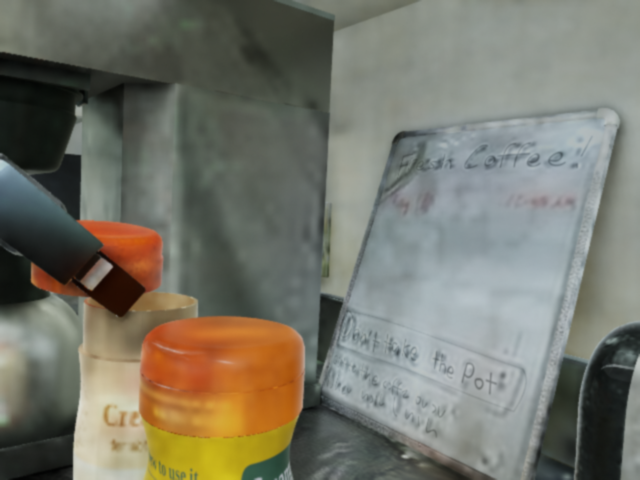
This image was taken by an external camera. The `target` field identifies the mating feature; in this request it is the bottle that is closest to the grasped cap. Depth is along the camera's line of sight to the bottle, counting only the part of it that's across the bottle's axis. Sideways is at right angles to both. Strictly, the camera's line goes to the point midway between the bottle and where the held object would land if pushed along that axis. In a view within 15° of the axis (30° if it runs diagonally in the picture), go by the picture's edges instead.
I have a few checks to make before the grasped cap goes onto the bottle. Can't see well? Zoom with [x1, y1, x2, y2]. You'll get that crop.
[0, 50, 350, 400]
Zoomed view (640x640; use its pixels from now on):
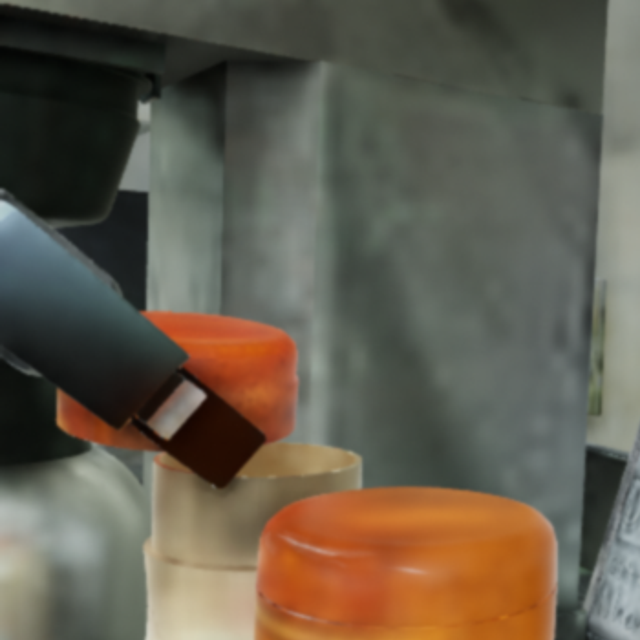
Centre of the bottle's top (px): x=261, y=457
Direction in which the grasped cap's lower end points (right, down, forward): [-0.12, 0.98, 0.15]
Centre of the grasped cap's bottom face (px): x=180, y=421
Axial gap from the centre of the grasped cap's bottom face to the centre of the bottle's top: 12.4 mm
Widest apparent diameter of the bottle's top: 206 px
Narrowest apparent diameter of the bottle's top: 36 px
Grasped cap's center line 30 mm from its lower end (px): x=186, y=335
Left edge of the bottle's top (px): x=152, y=458
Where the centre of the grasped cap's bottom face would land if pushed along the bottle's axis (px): x=179, y=457
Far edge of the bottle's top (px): x=258, y=441
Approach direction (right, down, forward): [-0.05, 1.00, 0.06]
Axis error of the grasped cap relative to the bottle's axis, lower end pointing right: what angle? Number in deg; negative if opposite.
-2
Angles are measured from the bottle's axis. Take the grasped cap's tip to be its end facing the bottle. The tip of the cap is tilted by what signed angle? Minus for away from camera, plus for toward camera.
-6°
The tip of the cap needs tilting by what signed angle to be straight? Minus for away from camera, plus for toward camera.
+6°
